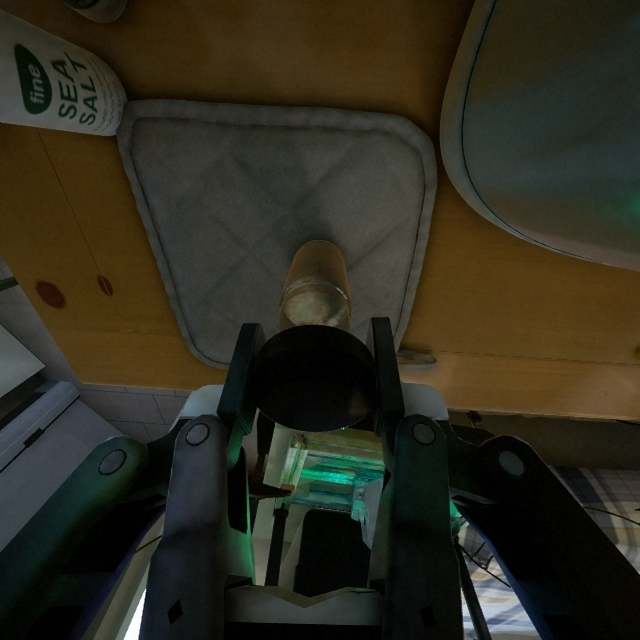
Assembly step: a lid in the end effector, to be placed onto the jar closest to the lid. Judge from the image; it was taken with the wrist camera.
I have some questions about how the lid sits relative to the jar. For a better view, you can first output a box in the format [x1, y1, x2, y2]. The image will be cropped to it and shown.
[200, 190, 430, 420]
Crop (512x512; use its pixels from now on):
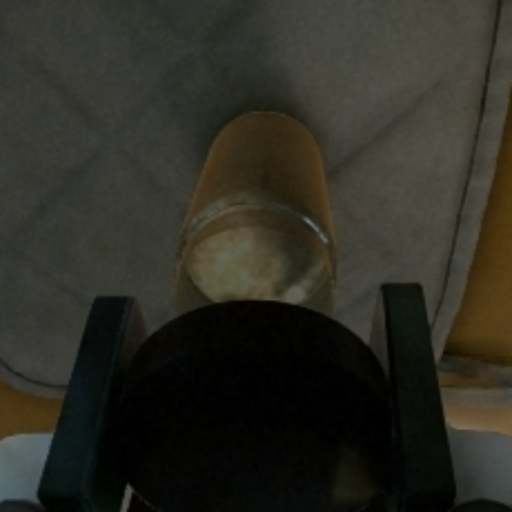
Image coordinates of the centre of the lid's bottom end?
[256, 405]
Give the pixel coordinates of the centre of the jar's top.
[253, 300]
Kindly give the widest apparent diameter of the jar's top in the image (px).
162 px
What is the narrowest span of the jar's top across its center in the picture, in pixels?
136 px
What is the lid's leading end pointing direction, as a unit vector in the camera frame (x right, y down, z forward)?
[0.02, -0.56, 0.83]
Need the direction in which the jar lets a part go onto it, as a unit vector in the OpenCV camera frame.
[0.03, -0.52, 0.85]
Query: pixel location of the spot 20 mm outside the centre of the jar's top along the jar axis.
[248, 357]
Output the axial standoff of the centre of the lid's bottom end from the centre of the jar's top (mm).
35.2 mm
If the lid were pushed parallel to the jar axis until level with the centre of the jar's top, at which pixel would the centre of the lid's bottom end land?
[264, 292]
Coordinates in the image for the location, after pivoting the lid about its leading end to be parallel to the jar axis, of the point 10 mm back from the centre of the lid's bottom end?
[252, 451]
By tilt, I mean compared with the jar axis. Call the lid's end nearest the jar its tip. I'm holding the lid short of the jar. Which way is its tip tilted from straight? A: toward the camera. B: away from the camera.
A
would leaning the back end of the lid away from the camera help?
no
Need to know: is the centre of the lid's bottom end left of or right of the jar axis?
Right
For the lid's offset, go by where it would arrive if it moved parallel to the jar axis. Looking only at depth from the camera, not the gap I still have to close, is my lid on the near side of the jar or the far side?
It's on the near side.
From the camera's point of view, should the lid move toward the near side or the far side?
Toward the far side.
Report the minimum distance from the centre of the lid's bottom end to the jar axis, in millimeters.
3.2 mm
